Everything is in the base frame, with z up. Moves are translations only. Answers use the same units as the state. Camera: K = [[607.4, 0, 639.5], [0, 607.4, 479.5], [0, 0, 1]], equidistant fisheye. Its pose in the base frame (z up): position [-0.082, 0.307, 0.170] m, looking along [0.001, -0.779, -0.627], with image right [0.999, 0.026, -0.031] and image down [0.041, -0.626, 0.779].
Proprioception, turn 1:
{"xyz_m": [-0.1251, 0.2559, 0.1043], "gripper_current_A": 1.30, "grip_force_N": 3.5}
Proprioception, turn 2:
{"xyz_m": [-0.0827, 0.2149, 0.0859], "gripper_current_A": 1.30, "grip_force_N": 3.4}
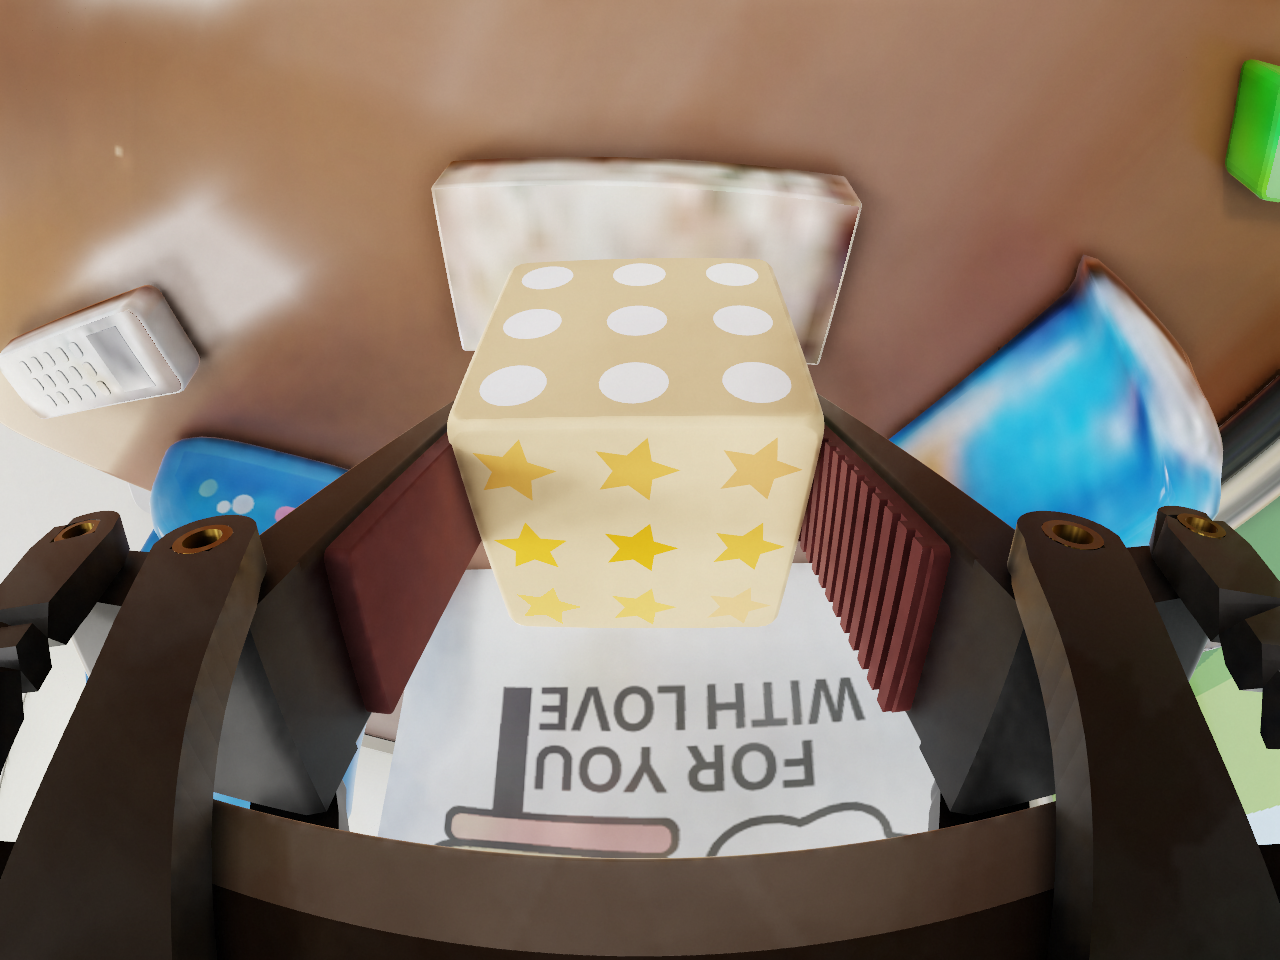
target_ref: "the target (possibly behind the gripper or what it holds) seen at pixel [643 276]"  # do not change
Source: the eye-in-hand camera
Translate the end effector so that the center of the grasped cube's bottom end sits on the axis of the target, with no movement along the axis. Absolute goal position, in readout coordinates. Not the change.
[-0.0839, 0.2153, 0.0859]
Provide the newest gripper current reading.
1.30 A
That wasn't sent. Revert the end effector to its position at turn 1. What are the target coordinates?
[-0.1251, 0.2559, 0.1043]
